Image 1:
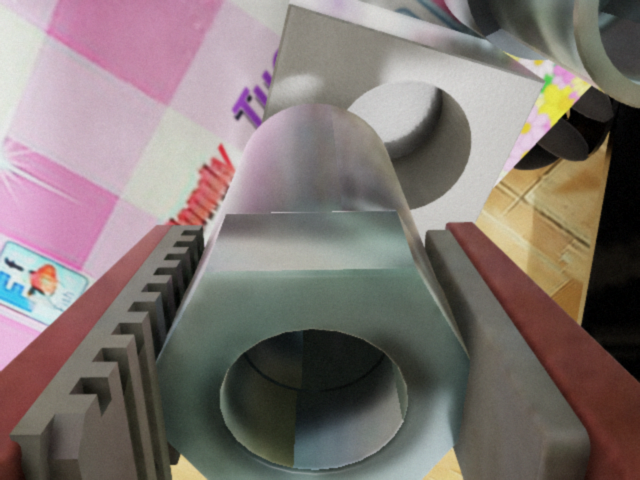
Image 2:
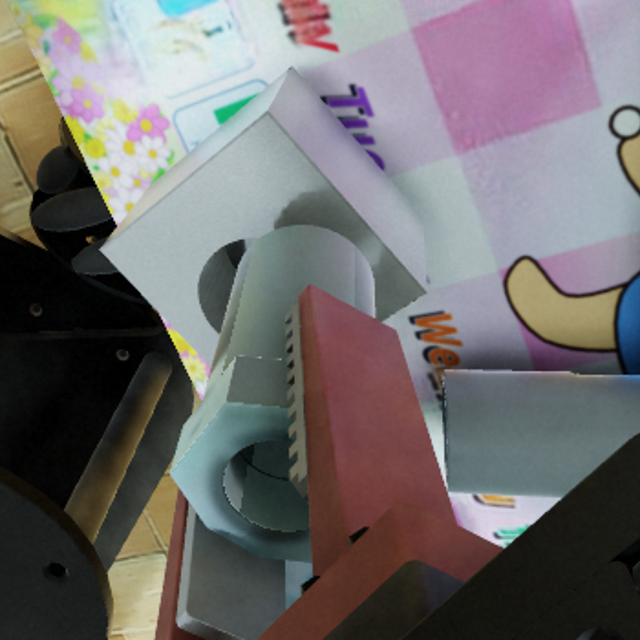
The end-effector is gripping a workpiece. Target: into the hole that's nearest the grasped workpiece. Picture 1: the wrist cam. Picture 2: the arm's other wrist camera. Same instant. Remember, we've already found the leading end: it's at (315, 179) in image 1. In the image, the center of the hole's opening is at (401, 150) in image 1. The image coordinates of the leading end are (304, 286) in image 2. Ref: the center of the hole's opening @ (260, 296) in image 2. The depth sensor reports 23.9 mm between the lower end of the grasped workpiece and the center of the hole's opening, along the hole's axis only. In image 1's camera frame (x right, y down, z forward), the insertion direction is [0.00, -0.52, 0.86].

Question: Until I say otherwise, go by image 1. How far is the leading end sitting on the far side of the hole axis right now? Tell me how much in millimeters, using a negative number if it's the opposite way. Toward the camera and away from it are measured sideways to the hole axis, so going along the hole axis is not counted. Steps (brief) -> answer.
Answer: Image 1: leading end at (315, 179), hole at (401, 150)
Image 2: leading end at (304, 286), hole at (260, 296)
Let g be the gap along the axis, d the offset away from image 1's camera, and s the offset to the right in image 1
s ≈ -20.5 mm
In image 1 it looks -0.5 mm out along the axis: 0.39 g + 0.9 d + 0.18 s = -0.5
In image 2 it looks -5.3 mm out along the axis: 0.5 g - 0.09 d + 0.86 s = -5.3
Solving: g = 23.5 mm, d = -6.6 mm
=> -6.6

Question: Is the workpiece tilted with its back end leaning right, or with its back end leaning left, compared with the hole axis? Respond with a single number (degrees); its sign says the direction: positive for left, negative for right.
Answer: -1
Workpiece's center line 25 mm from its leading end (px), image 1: (315, 233)
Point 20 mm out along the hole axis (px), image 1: (413, 183)
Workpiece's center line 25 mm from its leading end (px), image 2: (297, 348)
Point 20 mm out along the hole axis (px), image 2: (248, 335)
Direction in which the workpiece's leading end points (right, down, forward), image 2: [0.15, -0.41, 0.90]
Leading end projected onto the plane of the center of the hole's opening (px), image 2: (313, 244)
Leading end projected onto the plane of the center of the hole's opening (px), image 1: (316, 139)

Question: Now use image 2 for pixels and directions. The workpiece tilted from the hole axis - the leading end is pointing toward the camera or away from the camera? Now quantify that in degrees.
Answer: 2° toward

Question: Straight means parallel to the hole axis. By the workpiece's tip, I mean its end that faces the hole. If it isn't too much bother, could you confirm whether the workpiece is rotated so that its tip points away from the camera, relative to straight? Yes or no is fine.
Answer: No

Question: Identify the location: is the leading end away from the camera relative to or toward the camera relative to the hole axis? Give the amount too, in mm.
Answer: 19.3 mm toward

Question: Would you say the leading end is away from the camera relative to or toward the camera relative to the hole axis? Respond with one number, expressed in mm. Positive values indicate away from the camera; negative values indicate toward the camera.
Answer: -19.3
